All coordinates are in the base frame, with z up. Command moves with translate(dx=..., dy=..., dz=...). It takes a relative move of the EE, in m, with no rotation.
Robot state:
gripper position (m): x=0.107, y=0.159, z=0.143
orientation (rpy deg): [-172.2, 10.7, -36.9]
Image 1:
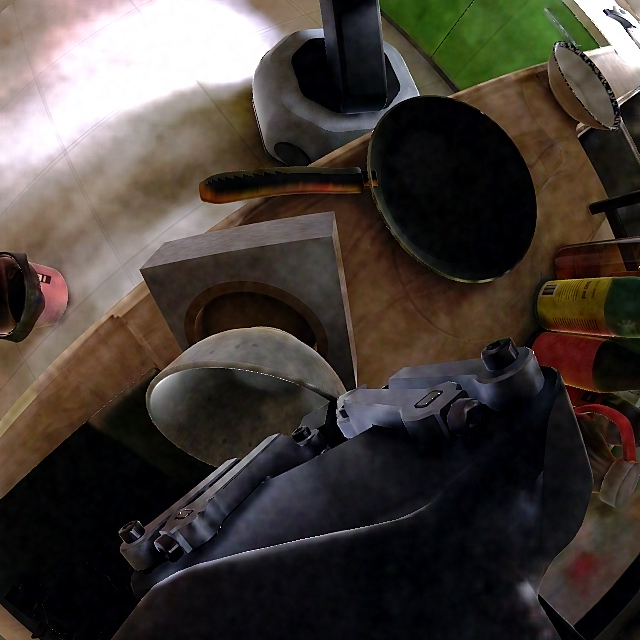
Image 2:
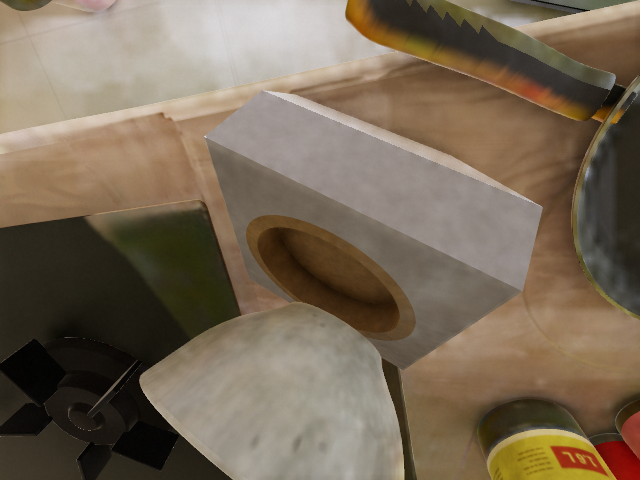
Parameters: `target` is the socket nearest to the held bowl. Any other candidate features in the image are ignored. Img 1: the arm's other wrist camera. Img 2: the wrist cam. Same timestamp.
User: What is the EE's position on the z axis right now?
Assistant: 0.143
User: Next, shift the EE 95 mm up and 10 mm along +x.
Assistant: translate(dx=0.010, dy=0.000, dz=0.095)
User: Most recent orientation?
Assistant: [-172.2, 10.7, -36.9]
